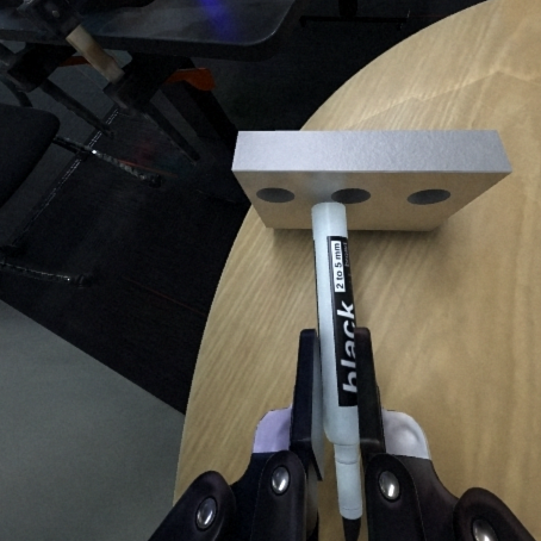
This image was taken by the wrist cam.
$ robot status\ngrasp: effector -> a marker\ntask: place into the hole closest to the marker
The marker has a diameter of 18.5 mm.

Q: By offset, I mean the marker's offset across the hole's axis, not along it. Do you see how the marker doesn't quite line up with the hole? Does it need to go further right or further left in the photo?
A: It needs to go further right.
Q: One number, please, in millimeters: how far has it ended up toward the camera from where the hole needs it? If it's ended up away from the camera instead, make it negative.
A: -6.5 mm
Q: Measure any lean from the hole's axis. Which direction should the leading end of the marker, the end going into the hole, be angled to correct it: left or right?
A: right
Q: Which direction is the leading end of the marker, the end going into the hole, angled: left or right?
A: left
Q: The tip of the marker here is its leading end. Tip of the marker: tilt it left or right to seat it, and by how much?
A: Right by 3°
